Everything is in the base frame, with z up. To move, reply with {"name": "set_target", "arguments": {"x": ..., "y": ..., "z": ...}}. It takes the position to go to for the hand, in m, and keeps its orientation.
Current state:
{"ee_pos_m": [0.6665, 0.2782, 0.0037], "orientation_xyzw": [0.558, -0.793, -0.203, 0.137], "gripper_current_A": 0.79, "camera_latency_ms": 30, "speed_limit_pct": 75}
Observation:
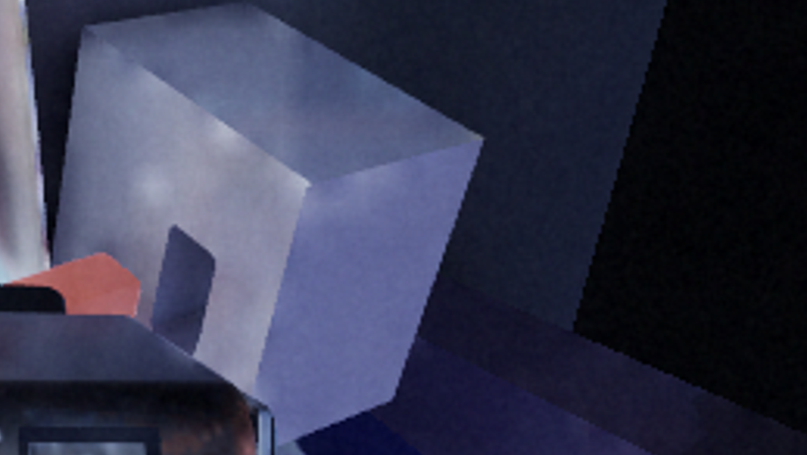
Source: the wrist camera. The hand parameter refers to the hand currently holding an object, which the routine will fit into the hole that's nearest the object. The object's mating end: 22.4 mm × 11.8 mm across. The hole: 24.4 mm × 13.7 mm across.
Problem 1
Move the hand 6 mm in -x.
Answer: {"name": "set_target", "arguments": {"x": 0.6605, "y": 0.2782, "z": 0.0037}}
